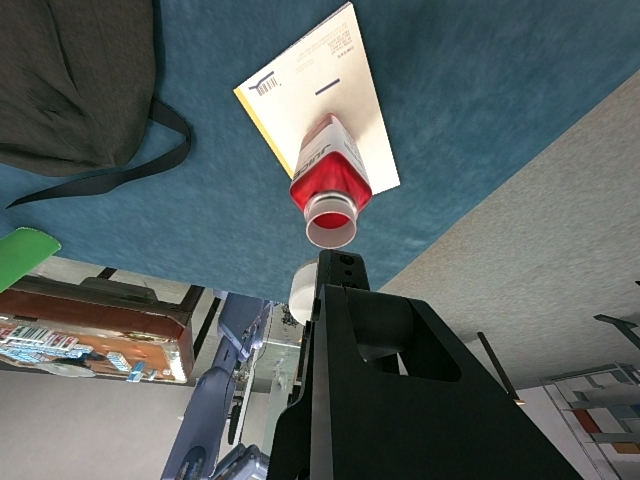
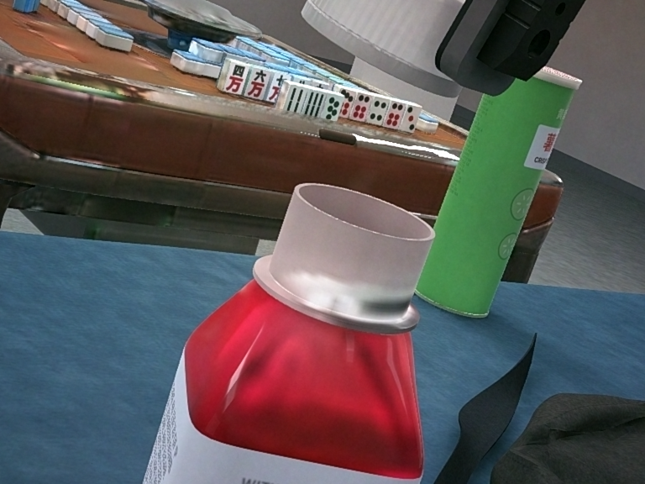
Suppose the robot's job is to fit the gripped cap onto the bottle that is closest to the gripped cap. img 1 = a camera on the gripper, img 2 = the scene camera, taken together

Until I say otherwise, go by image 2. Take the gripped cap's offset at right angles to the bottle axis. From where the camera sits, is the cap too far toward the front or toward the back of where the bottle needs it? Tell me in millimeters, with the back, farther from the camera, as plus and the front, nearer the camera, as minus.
+7 mm
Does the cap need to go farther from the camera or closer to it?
Closer to the camera, by 7 mm.
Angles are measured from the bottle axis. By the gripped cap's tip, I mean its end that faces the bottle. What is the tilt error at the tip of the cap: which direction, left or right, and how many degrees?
Left, 9.6°
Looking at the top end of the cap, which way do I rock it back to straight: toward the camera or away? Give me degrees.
Away from the camera, 3.6°
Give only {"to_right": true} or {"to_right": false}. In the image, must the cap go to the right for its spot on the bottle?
{"to_right": true}
